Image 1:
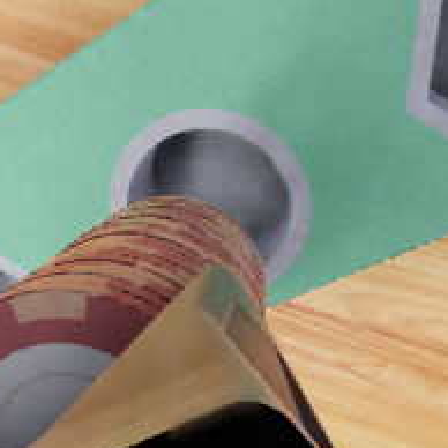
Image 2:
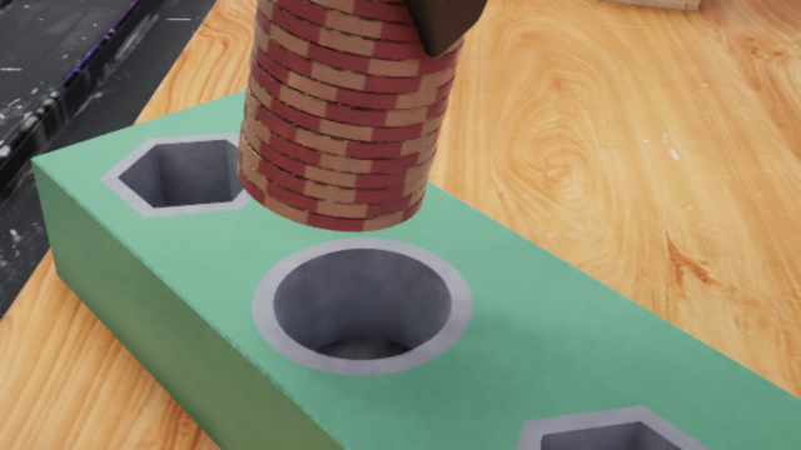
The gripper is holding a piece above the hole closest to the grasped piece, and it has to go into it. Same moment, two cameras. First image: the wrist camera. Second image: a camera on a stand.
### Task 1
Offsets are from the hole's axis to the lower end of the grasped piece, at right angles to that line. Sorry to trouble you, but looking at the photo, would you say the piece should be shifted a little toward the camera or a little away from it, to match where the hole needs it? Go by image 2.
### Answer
toward
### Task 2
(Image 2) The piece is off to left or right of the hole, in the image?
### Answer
Left
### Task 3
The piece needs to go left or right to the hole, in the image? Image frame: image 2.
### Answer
Right
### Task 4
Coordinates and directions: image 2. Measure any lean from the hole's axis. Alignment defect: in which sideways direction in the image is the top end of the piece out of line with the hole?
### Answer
Right
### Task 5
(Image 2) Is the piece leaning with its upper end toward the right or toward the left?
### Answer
Its upper end is leaning toward the right.
